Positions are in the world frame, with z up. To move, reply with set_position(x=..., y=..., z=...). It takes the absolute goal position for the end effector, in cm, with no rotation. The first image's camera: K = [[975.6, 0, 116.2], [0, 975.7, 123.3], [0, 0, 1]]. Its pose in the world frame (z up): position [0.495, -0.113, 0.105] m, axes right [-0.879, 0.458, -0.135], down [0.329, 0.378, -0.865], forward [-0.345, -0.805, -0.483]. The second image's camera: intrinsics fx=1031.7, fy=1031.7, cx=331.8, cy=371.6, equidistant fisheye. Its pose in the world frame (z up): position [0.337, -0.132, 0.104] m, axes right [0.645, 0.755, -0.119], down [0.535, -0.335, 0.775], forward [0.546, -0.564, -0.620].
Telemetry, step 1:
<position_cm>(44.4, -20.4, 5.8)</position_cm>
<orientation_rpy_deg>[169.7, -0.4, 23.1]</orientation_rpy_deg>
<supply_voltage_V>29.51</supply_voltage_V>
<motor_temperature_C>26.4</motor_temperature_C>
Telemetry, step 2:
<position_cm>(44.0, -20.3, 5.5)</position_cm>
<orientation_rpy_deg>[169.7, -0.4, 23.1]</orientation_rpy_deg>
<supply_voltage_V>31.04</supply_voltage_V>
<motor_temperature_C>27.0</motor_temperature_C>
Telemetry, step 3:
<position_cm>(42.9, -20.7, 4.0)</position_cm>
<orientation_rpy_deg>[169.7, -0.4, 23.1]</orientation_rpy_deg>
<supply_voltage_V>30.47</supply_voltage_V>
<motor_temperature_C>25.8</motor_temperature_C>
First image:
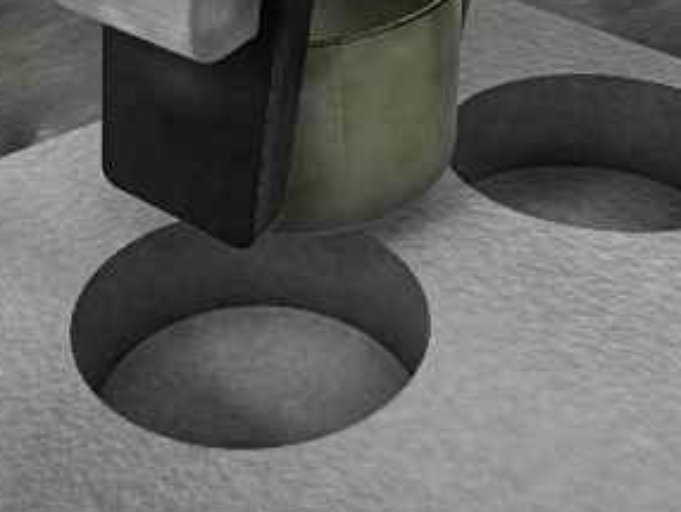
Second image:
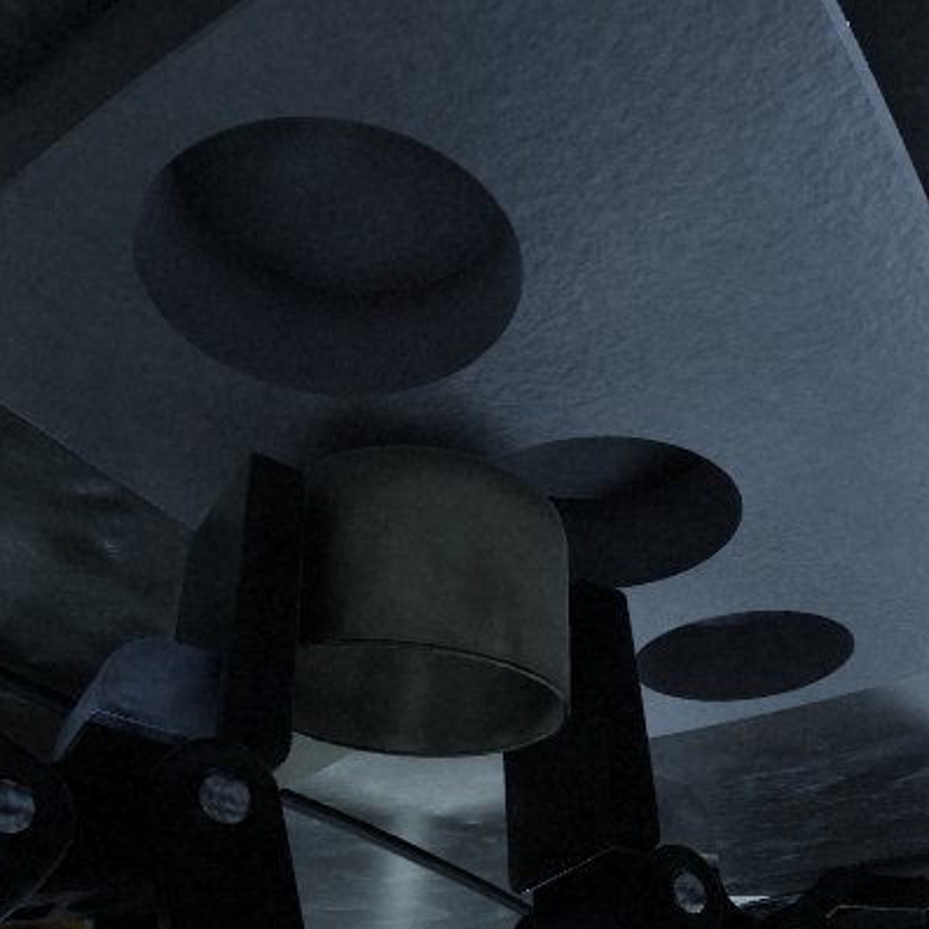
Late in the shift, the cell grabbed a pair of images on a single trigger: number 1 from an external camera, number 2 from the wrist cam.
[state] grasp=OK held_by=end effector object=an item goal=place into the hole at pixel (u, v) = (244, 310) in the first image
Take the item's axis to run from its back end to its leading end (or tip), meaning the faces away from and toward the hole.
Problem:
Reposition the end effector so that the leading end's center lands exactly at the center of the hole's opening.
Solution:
set_position(x=44.9, y=-19.1, z=3.6)
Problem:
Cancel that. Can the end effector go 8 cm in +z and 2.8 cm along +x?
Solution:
set_position(x=45.7, y=-20.7, z=12.0)
